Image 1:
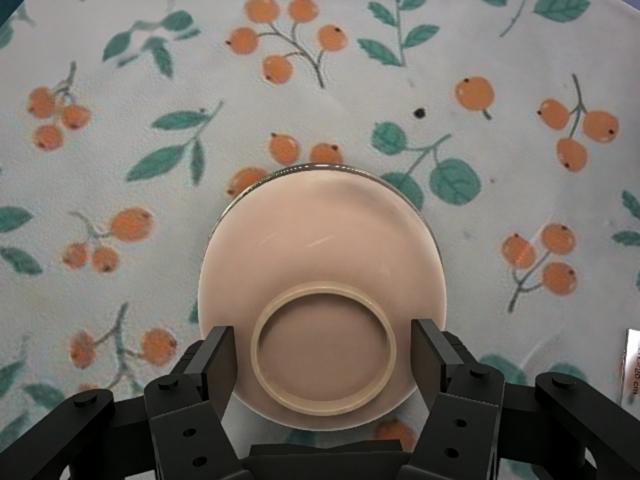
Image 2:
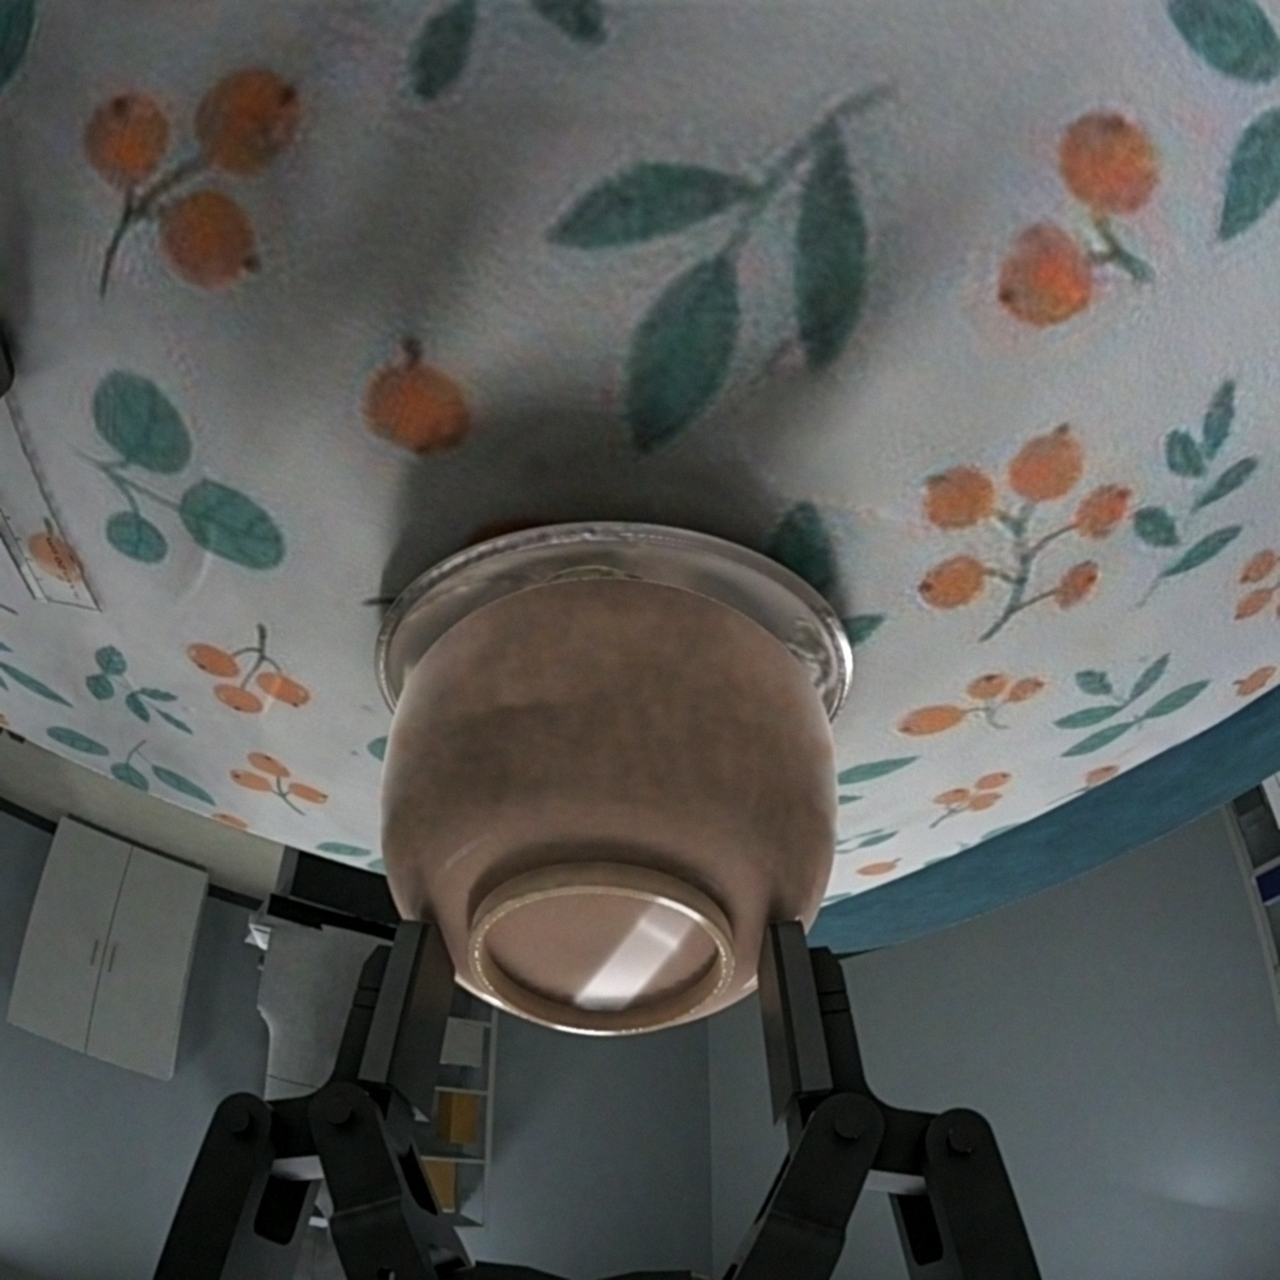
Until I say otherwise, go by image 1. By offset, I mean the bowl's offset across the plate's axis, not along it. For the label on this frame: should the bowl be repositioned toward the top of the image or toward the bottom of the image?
Top
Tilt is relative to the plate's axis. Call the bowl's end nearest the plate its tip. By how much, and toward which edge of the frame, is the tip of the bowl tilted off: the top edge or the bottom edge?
25° toward the top edge
